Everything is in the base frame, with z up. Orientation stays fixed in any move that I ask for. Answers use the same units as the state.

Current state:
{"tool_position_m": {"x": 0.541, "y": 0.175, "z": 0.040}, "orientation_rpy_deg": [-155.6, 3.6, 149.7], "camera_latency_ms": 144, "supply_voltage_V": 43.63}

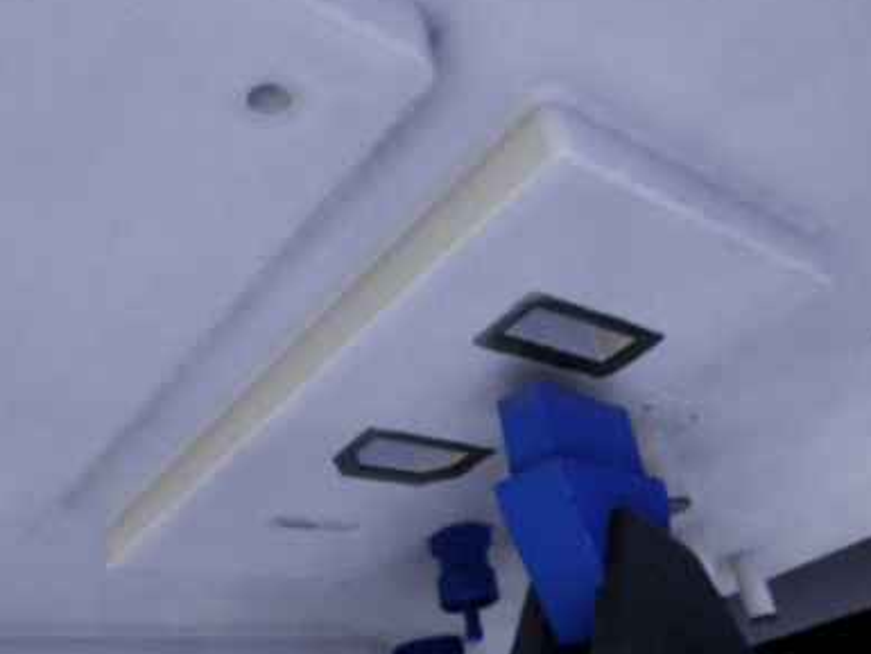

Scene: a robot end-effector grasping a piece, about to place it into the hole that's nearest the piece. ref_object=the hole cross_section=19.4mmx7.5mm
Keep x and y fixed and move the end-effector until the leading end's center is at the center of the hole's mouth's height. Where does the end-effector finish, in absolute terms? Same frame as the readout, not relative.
{"x": 0.541, "y": 0.175, "z": 0.032}

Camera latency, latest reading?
144 ms

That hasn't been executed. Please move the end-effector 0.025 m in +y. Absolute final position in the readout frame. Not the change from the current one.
{"x": 0.541, "y": 0.200, "z": 0.040}
